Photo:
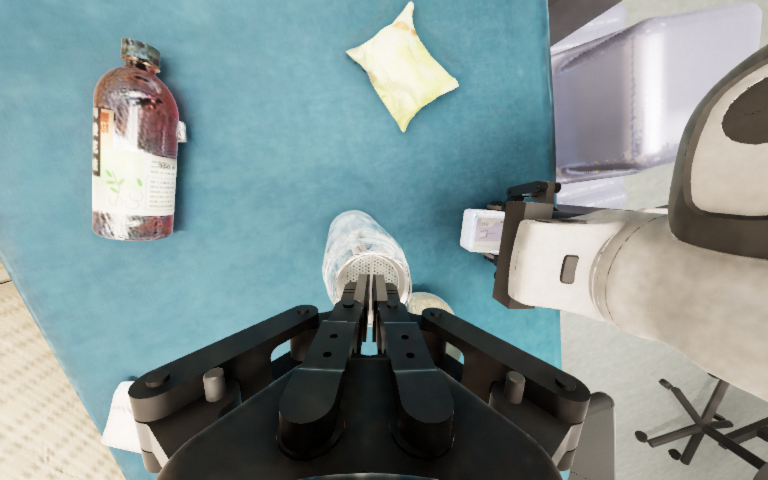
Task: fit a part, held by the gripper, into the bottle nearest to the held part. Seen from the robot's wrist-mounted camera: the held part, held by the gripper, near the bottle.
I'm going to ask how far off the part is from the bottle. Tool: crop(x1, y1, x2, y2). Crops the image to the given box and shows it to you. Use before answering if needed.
crop(310, 200, 440, 330)
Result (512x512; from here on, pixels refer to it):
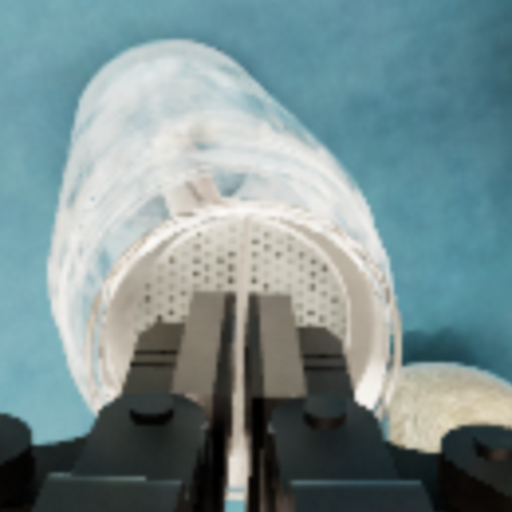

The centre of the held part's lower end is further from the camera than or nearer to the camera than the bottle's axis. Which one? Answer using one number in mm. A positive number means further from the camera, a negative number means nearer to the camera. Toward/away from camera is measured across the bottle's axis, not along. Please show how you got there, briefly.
Leading end at (241, 324), bottle at (233, 320)
Gap along the axis ≈ 4.5 mm
Pushed straight in, it lands at (238, 315)
Its miss has a component of 3.5 px nearer to the camera
Scale that way ≈ 5.32 px/mm
Offset = 3.5 / 5.32 = 0.7 mm
So: -0.7
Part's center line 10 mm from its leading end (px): (244, 345)
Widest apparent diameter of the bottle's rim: 305 px
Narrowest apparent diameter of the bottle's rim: 281 px
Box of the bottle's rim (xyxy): [79, 172, 380, 459]
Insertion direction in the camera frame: [-0.17, -0.20, 0.97]
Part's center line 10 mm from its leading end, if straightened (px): (248, 346)
